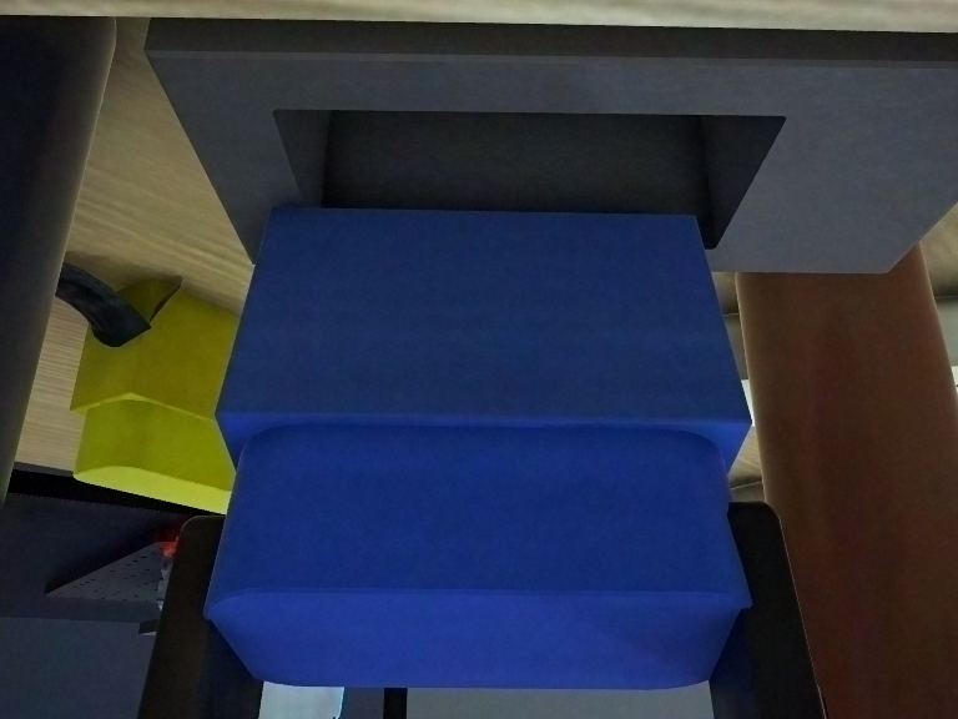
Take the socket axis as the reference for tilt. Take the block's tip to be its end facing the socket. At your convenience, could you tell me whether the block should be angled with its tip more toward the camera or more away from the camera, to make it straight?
Toward
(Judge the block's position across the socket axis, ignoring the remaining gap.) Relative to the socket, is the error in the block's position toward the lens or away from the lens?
Away from the lens
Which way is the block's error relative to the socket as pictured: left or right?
Left
